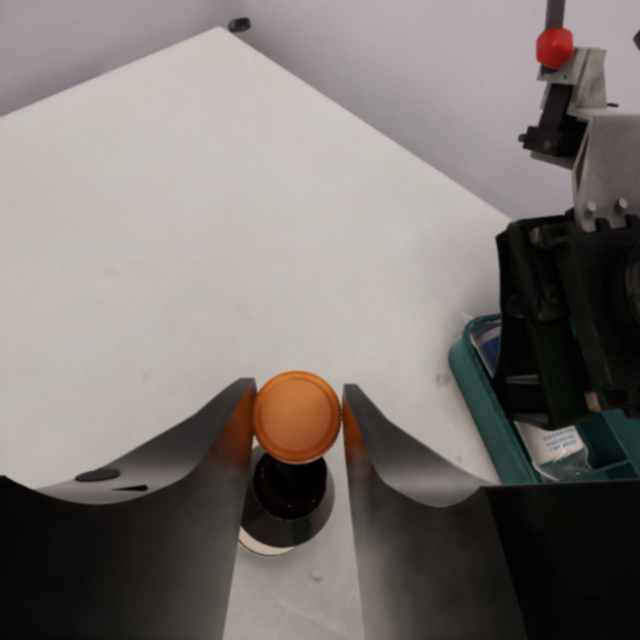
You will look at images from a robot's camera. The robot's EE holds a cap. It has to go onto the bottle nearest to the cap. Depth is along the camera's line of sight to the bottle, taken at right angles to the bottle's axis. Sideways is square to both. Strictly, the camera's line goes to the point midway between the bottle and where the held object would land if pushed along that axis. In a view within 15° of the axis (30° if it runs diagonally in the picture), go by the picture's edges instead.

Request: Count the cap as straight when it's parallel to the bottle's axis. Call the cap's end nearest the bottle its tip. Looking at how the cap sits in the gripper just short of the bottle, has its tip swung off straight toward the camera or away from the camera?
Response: Its tip has swung 17° away from the camera.

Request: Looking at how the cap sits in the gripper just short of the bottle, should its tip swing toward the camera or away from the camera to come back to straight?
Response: Its tip should swing 17° toward the camera.

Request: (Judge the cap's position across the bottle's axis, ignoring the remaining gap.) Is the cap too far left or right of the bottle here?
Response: left

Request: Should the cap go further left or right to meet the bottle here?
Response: right

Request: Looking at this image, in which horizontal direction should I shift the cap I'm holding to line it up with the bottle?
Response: To the right.

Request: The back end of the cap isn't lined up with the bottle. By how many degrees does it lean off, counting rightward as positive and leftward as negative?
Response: -3°

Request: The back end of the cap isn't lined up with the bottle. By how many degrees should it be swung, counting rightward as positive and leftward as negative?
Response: +3°

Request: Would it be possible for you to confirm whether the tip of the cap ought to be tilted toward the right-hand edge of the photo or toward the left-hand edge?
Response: It ought to be tilted toward the left-hand edge.

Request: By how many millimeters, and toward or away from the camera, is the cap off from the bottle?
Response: 10.0 mm away from the camera.

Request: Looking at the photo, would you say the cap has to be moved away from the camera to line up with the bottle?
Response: No

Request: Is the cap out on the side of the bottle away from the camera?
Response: Yes
